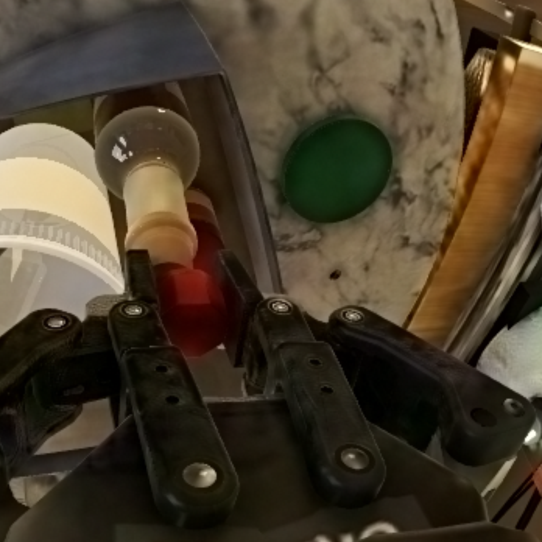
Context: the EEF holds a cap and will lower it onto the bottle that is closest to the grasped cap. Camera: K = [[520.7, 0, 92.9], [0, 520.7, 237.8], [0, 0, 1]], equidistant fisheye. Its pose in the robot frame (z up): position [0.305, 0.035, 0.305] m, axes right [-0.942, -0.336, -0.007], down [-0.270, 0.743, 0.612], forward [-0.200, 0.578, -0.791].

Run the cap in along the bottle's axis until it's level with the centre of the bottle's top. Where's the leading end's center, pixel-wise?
(177, 270)

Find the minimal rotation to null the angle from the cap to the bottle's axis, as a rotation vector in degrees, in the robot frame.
[-1, 0, 0]

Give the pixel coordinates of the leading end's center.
(182, 297)

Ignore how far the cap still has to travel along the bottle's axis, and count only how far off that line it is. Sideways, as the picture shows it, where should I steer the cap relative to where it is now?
Further left

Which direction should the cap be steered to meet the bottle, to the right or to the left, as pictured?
It should be steered to the left.

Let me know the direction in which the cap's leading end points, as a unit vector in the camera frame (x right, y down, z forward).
[0.00, -0.60, 0.80]

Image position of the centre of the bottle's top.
(166, 282)

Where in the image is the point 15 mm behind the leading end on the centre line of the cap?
(188, 333)

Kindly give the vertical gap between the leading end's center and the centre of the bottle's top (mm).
12.5 mm

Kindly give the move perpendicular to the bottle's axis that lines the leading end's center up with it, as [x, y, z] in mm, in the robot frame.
[1.2, 5.9, 0.0]

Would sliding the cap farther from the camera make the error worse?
No

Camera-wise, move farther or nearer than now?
Farther

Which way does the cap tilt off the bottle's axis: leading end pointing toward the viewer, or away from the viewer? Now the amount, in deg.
Away, 1°

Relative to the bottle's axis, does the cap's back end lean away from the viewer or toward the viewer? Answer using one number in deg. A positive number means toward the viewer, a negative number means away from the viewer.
+1

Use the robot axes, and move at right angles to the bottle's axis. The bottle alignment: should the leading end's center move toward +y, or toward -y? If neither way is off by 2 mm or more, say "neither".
+y
